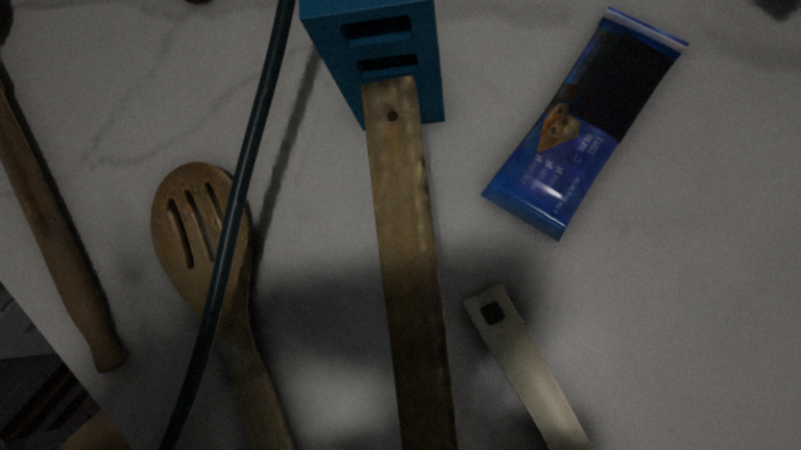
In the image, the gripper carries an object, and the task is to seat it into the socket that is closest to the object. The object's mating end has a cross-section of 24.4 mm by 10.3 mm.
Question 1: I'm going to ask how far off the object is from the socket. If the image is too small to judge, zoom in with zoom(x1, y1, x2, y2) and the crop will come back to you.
zoom(250, 0, 540, 290)
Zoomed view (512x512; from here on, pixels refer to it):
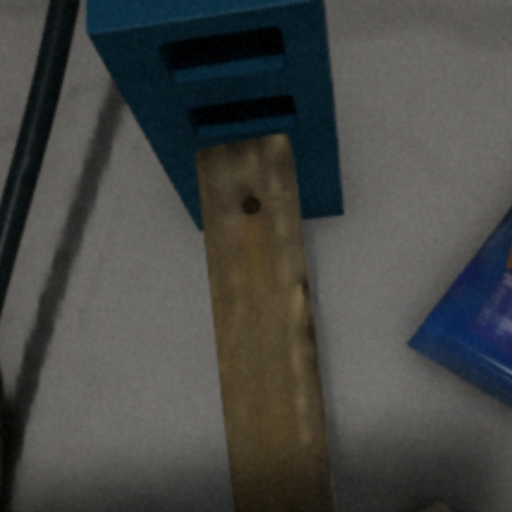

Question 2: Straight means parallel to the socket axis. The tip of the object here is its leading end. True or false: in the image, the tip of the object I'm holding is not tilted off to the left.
False

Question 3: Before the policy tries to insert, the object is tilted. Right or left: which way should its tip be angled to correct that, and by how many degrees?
Right, 3 degrees

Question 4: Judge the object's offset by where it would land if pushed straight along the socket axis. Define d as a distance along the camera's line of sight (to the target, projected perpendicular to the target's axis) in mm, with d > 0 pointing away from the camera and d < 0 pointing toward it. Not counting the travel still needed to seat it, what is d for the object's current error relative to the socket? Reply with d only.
-6.2

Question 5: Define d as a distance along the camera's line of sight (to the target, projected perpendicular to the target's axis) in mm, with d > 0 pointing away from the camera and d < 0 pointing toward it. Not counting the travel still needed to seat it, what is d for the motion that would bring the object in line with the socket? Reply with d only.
6.2

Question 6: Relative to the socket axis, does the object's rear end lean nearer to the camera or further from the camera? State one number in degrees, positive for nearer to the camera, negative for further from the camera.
1

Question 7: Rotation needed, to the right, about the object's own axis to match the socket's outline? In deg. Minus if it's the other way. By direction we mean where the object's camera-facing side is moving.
1
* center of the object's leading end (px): [243, 148]
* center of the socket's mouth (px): [242, 117]
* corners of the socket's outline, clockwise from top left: [183, 108], [293, 93], [299, 125], [196, 138]
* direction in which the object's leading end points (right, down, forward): [-0.11, -0.97, 0.22]
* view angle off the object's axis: 58°
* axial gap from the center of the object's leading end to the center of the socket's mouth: 12.8 mm
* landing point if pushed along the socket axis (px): [241, 103]
